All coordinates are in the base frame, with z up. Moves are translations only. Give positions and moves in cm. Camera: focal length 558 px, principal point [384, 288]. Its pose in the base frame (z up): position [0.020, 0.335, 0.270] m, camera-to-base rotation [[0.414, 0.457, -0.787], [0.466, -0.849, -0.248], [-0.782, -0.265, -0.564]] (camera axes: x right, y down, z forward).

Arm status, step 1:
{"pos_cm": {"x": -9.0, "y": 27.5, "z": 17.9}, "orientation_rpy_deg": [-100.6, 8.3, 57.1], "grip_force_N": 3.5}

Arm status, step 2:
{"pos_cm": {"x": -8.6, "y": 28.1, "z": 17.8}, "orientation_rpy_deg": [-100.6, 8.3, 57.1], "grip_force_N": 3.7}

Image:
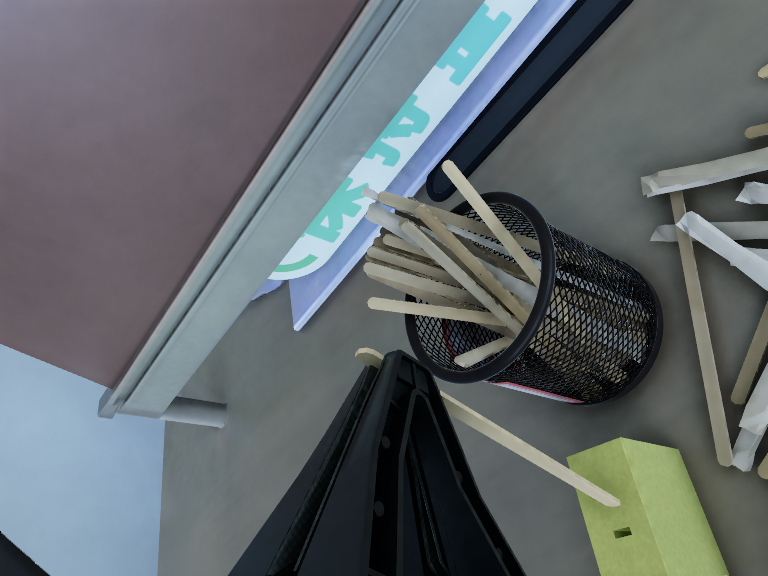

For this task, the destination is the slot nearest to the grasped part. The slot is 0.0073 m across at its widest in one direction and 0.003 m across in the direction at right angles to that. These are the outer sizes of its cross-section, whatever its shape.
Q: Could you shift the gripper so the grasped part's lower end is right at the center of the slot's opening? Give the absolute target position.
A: {"x": -8.0, "y": 27.3, "z": 17.3}
